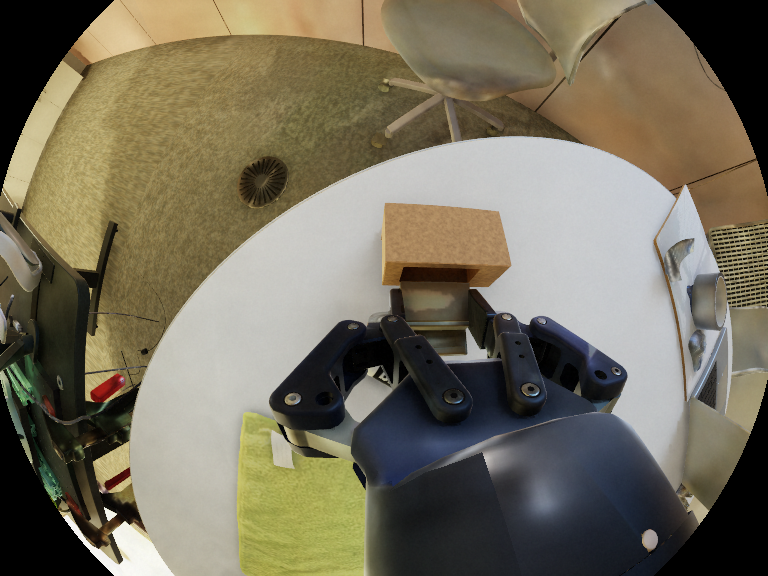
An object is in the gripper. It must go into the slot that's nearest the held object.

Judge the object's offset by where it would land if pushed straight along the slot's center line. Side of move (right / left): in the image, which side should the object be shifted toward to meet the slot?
Right

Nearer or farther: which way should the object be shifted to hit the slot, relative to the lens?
Nearer

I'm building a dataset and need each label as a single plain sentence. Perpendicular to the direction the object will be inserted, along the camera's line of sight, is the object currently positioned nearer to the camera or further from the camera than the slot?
It is positioned further from the camera.

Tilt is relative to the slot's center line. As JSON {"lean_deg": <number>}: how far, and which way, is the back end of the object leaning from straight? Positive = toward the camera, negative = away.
{"lean_deg": 2}

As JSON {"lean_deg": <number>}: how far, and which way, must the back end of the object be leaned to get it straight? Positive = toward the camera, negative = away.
{"lean_deg": -2}
